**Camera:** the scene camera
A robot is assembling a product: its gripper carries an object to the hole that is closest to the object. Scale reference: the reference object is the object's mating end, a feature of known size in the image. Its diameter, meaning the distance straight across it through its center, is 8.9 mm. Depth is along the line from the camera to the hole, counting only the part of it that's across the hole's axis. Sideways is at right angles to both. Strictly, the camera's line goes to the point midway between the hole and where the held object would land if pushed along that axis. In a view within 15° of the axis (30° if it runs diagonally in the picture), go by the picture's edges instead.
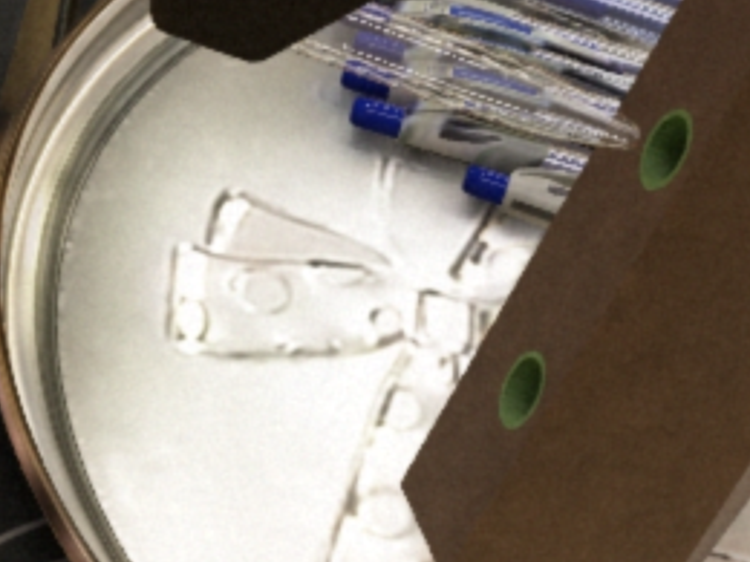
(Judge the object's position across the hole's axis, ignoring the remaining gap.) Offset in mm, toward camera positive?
2 mm
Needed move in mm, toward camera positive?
-2 mm
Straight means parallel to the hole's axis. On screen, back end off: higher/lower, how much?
Lower, 4°
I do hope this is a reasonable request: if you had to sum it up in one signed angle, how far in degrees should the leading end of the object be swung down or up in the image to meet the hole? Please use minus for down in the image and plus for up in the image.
-4°
